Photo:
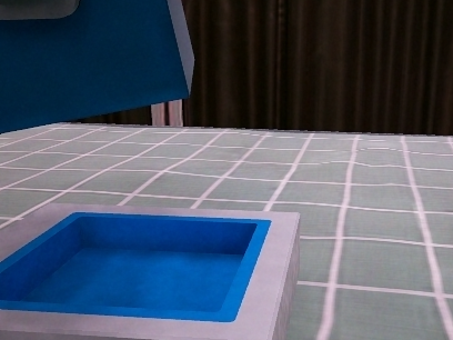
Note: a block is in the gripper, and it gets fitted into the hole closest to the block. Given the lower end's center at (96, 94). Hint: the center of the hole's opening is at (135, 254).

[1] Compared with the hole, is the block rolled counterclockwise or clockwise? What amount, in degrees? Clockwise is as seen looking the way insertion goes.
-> 12° counterclockwise
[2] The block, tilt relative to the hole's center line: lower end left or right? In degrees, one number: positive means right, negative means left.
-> 12
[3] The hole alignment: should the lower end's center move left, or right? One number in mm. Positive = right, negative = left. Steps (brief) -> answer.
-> Lower end at (96, 94), hole at (135, 254)
Gap along the axis ≈ 43.9 mm
Pushed straight in, it lands at (109, 221)
Its miss has a component of 23.7 px left
Scale that way ≈ 3.22 px/mm
Offset = 23.7 / 3.22 = 7.4 mm
So: 7.4
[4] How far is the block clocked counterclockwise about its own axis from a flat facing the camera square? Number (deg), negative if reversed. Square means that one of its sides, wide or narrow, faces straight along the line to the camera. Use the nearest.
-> -13
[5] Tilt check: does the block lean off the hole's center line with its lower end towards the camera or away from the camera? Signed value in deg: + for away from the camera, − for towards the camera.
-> 4
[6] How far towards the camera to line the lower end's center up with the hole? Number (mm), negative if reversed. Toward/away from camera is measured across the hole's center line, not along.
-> 33.4
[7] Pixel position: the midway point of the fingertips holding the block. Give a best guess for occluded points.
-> (66, 1)
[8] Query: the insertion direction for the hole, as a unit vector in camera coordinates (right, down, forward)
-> [-0.01, 0.95, 0.31]
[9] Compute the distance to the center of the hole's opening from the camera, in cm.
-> 17.2 cm
